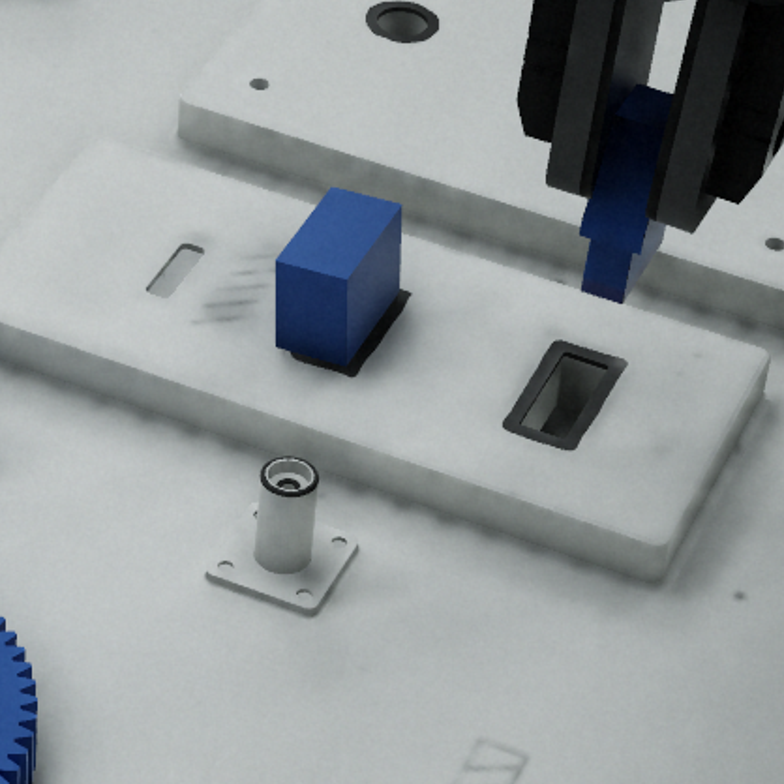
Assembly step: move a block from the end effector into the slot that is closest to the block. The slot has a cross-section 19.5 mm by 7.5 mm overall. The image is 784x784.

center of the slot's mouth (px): [564, 394]
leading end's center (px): [622, 265]
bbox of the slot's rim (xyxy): [517, 350, 610, 439]
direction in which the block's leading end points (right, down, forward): [-0.09, 0.78, 0.62]
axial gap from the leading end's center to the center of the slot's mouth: 29 mm
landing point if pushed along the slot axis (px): [596, 419]

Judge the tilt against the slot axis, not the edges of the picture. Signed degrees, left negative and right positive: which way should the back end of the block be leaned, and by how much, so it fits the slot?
-2°

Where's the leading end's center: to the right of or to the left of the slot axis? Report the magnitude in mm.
right, 5 mm

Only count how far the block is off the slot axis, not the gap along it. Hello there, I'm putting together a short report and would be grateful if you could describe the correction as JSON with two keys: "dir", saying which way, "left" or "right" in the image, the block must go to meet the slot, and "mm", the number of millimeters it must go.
{"dir": "left", "mm": 5}

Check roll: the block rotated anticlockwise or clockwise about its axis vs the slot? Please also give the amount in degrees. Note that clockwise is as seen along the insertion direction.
0°

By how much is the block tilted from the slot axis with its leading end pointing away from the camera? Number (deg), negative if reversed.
-4

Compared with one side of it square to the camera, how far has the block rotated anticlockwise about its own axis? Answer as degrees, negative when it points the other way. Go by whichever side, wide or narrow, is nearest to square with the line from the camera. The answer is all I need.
-12

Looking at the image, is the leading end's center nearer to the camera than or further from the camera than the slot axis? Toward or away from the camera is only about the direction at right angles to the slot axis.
nearer

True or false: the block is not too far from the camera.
True

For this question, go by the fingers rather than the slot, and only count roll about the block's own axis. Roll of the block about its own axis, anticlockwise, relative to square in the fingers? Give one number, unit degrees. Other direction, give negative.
0
